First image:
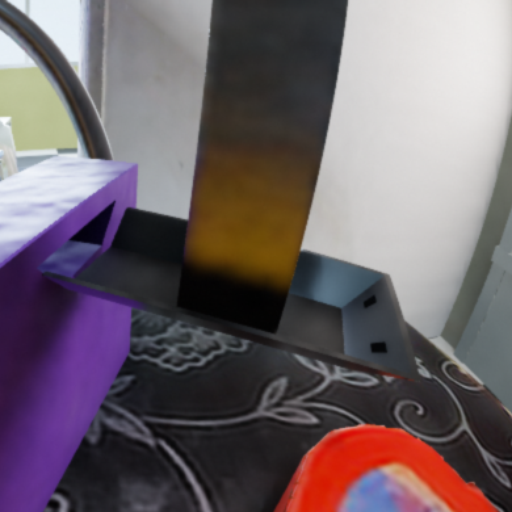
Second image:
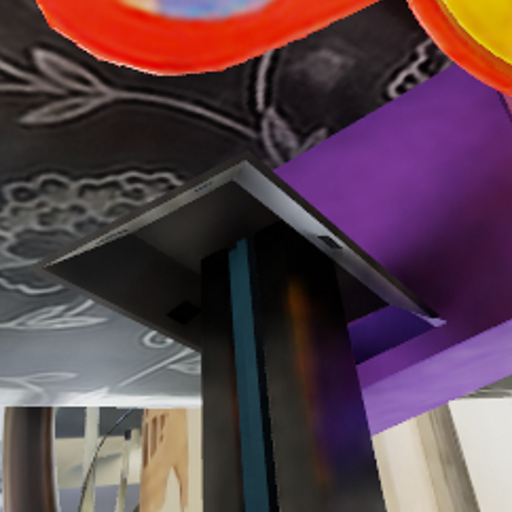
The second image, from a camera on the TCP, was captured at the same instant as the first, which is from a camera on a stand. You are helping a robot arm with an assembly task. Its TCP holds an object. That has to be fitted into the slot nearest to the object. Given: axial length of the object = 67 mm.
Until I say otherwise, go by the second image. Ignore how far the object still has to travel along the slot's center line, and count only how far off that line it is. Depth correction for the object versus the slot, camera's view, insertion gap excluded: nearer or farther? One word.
nearer

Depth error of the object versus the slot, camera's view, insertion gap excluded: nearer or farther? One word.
farther

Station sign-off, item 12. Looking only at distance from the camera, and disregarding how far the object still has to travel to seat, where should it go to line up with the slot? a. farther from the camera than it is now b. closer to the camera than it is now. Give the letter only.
b

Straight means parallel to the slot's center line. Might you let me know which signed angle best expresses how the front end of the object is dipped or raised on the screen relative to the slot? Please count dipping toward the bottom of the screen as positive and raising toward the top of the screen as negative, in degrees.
+4°

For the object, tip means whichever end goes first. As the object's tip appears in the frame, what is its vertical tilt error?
Tip tilted down

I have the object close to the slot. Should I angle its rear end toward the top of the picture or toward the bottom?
Bottom
